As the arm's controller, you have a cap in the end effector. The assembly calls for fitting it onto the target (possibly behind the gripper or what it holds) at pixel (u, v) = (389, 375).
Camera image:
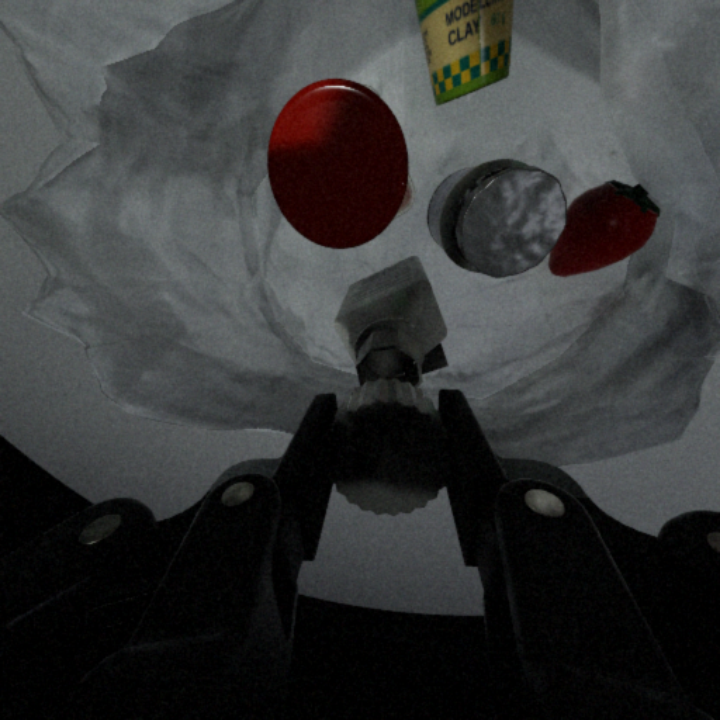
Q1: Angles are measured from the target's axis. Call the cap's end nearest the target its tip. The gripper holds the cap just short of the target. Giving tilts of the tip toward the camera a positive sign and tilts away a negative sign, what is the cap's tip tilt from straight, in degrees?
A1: -18°
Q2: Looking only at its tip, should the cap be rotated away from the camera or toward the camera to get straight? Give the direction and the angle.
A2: Toward the camera, 18°
